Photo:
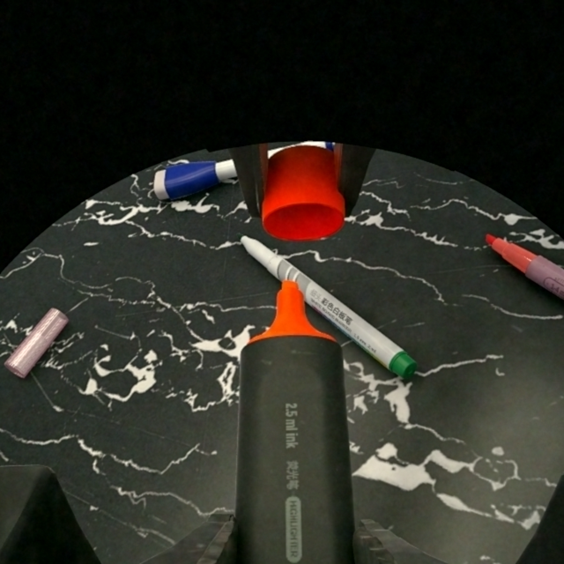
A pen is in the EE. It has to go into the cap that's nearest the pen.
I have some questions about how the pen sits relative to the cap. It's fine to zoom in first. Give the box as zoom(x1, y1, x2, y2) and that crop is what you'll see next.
zoom(210, 160, 420, 370)
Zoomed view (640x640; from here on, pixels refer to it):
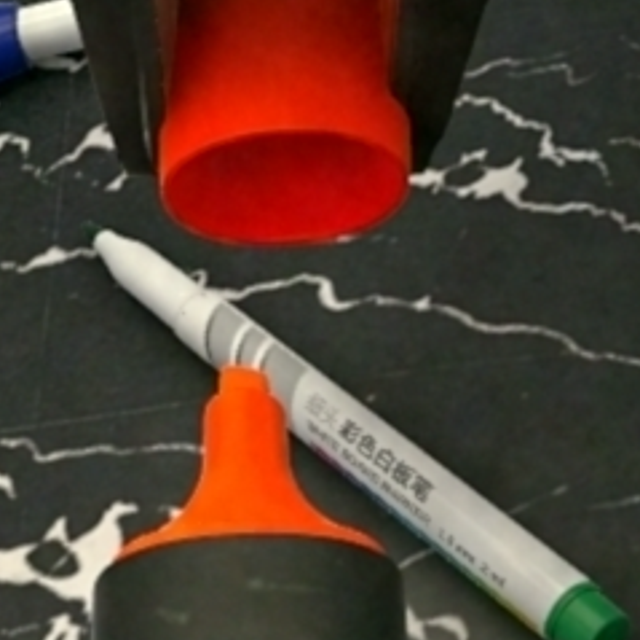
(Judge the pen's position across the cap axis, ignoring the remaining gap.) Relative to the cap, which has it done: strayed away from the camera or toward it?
toward
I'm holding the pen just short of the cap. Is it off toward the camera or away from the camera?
It's off toward the camera.
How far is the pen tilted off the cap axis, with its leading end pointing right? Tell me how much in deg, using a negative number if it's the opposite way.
-1
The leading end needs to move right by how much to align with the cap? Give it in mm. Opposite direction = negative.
4
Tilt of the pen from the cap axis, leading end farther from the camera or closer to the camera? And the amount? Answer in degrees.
1 degree farther
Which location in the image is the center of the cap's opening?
[285, 189]
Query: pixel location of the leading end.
[244, 365]
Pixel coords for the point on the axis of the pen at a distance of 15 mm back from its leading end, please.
[246, 484]
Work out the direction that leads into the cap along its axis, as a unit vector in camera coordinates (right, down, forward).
[0.01, -0.74, 0.67]
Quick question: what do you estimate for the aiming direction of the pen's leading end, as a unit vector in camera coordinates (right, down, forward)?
[0.00, -0.73, 0.68]
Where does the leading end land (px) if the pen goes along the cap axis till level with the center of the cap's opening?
[244, 174]
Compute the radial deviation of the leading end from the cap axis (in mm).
5
